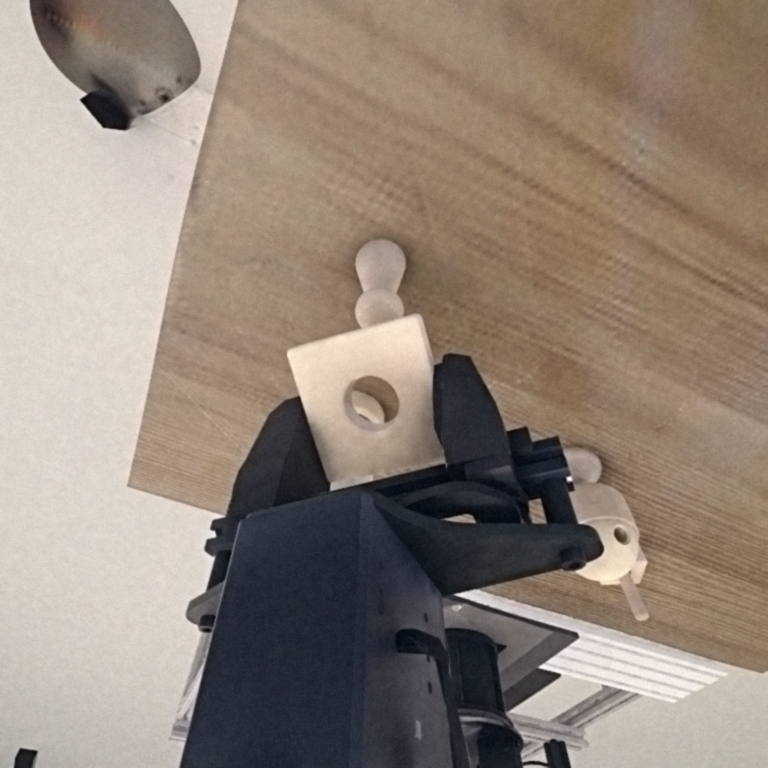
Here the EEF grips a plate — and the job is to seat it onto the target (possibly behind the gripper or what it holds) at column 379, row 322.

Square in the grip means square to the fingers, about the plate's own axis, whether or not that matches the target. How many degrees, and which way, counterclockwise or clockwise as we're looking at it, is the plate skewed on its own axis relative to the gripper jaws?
2 degrees clockwise
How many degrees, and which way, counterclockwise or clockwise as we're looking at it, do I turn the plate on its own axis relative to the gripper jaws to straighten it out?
2 degrees counterclockwise
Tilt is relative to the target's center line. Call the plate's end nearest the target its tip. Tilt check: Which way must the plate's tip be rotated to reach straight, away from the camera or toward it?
The tip must be rotated 24° toward the camera.
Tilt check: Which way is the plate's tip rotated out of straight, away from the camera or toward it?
The tip is rotated 24° away from the camera.
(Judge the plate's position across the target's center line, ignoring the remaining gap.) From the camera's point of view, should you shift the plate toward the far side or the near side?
The near side
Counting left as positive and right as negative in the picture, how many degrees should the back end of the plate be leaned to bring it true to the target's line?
-13°
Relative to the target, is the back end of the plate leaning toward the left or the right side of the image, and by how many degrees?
Toward the left side, 13 degrees
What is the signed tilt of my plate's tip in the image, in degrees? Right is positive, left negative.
13°
